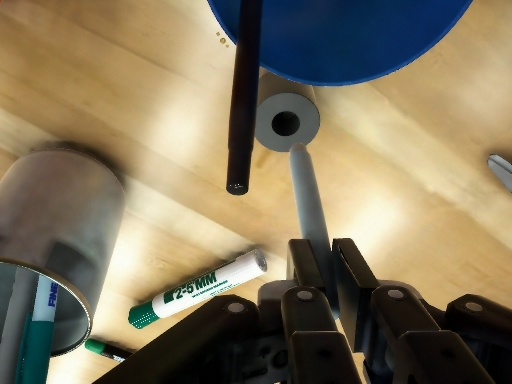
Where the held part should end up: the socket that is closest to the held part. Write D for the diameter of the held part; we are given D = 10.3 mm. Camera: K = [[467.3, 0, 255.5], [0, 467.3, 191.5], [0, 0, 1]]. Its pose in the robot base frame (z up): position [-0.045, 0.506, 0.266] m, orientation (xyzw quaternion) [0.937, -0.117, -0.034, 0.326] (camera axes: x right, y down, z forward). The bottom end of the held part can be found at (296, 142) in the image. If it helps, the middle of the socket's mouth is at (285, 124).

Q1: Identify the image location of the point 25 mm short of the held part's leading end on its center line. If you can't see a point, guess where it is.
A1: (302, 172)
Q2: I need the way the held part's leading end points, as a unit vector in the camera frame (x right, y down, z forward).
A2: [-0.03, -0.61, 0.79]
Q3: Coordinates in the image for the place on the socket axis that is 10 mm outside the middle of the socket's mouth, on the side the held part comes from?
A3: (287, 134)
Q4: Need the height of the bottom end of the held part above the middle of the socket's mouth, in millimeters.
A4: 15.7 mm
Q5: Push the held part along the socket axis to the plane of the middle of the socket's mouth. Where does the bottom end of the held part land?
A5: (294, 125)
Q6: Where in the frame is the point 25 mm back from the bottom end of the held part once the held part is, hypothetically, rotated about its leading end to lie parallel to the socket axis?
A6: (301, 173)
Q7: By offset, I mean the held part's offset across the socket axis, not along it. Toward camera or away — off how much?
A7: 1.8 mm away from the camera.
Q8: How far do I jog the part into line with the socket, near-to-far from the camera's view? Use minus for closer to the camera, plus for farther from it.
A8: -1.8 mm
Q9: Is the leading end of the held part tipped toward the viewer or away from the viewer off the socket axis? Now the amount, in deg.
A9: 0°
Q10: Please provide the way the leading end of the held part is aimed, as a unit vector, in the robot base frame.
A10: [-0.02, 0.00, -1.00]
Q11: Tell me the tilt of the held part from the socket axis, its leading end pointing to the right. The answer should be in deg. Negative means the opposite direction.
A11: -1
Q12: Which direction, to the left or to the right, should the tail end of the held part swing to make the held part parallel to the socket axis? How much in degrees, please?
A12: Left, 1°
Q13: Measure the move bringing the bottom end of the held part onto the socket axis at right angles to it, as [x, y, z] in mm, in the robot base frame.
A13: [-3.9, 2.1, 0.0]
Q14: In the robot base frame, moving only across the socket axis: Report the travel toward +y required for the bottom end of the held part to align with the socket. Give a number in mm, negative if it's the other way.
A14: 2.1
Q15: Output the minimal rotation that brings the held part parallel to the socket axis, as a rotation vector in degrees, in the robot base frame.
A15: [0, -1, 0]
